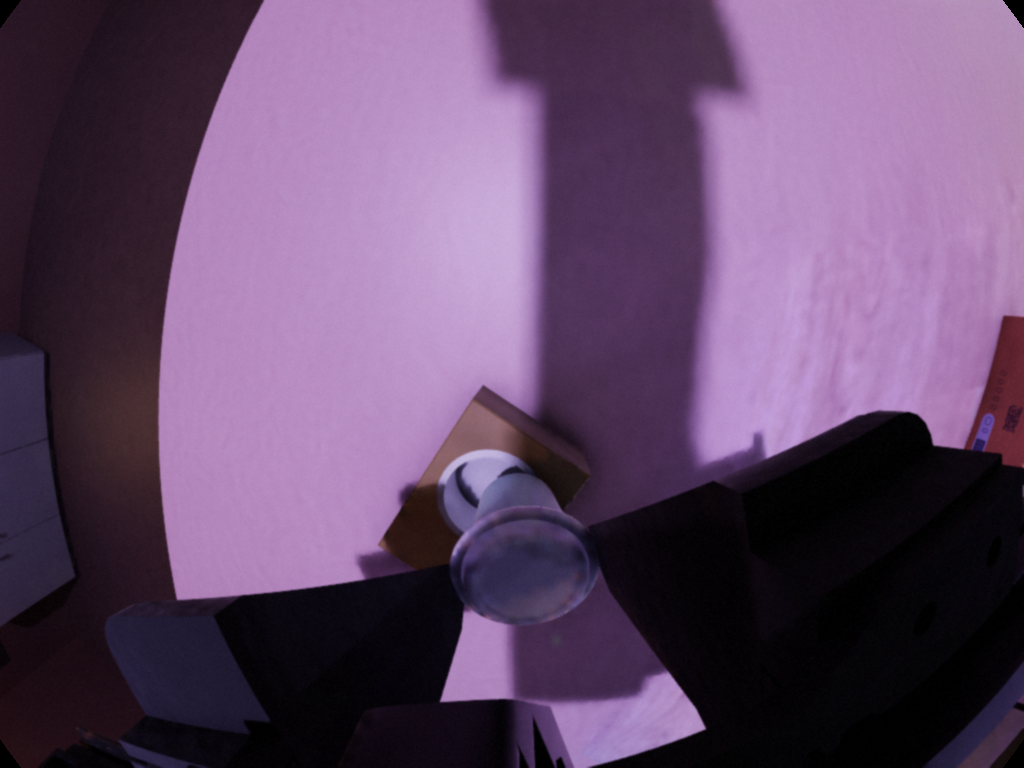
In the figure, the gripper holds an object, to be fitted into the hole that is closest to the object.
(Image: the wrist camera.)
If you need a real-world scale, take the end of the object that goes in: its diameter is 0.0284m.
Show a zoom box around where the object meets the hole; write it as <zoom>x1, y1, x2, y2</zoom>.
<zoom>400, 380, 650, 630</zoom>
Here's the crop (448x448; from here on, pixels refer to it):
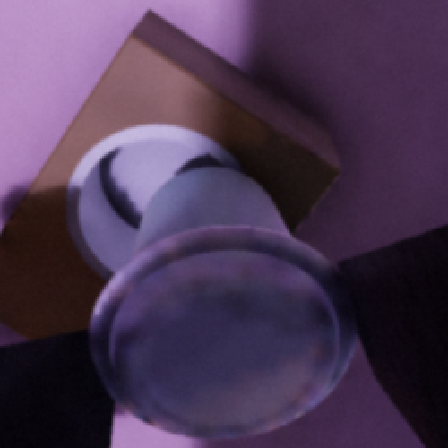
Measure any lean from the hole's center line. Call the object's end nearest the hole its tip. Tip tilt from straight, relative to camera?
2.4° toward the camera.
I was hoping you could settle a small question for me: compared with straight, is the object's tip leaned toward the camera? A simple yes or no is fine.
Yes
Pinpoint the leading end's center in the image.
[209, 224]
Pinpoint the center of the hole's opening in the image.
[160, 216]
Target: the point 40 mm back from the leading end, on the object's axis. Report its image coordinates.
[226, 359]
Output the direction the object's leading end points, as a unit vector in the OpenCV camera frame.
[-0.05, -0.22, 0.98]
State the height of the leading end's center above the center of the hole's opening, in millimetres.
1.5 mm
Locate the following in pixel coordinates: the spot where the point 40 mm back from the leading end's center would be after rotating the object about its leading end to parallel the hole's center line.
[195, 345]
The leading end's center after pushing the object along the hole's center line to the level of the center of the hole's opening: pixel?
[209, 220]
